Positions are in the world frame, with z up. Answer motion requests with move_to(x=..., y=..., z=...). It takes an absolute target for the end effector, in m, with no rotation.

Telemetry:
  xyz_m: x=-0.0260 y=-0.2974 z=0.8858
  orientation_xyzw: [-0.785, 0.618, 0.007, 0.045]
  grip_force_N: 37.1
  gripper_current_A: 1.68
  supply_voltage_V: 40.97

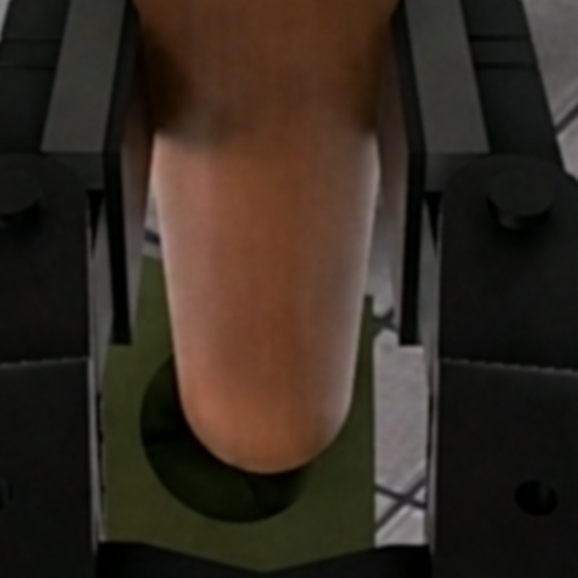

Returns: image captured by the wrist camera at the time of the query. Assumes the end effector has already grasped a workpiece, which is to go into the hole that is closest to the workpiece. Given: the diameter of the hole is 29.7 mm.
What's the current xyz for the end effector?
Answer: x=-0.0260 y=-0.2974 z=0.8858
